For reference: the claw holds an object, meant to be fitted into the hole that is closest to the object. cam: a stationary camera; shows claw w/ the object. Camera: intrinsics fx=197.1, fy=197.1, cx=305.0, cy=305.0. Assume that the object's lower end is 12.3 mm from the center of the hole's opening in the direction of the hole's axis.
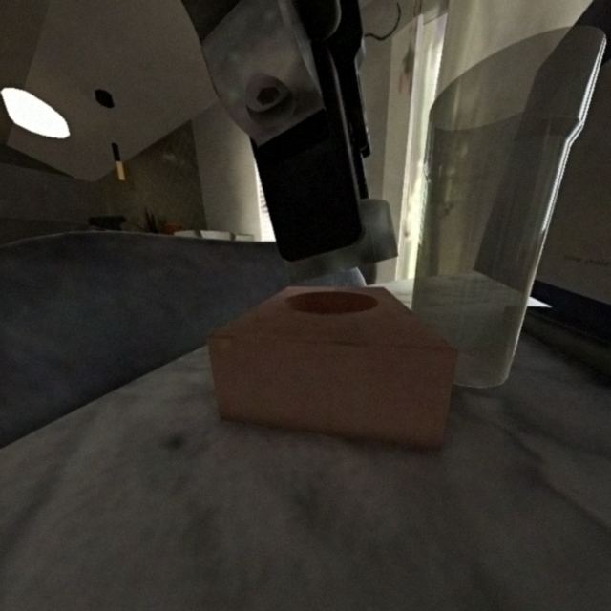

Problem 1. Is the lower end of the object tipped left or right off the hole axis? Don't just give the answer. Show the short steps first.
Lower end at (341, 270)
10 mm back along its center line: (335, 241)
If it were straight, that would be at (342, 240)
The difference has a component of 6.8 px left
At about 2.98 px/mm, that's 6.8 / 2.98 = 2.3 mm
Its top leans asin(2.3 / 10) = 13° that way, so its lower end points right
So: right
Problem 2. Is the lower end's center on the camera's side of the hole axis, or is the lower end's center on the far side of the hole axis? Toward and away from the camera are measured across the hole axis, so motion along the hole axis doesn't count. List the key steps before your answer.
Lower end at (341, 270), hole at (329, 300)
Gap along the axis ≈ 12.3 mm
Pushed straight in, it lands at (340, 304)
Its miss has a component of 4.2 px towards the camera
Scale that way ≈ 0.62 px/mm
Offset = 4.2 / 0.62 = 6.8 mm
So: camera's side
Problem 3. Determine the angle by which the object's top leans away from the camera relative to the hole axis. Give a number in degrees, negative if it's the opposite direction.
+4
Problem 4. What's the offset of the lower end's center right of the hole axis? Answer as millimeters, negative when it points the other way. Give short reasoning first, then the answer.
Lower end at (341, 270), hole at (329, 300)
Gap along the axis ≈ 12.3 mm
Pushed straight in, it lands at (340, 304)
Its miss has a component of 11.6 px right
Scale that way ≈ 2.63 px/mm
Offset = 11.6 / 2.63 = 4.4 mm
So: +4.4
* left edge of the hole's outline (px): (284, 300)
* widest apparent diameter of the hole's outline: 95 px
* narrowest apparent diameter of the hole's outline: 22 px
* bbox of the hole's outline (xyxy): [282, 291, 378, 313]
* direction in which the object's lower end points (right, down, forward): [0.24, 0.96, 0.14]
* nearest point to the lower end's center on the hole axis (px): (329, 269)
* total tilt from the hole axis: 14 degrees
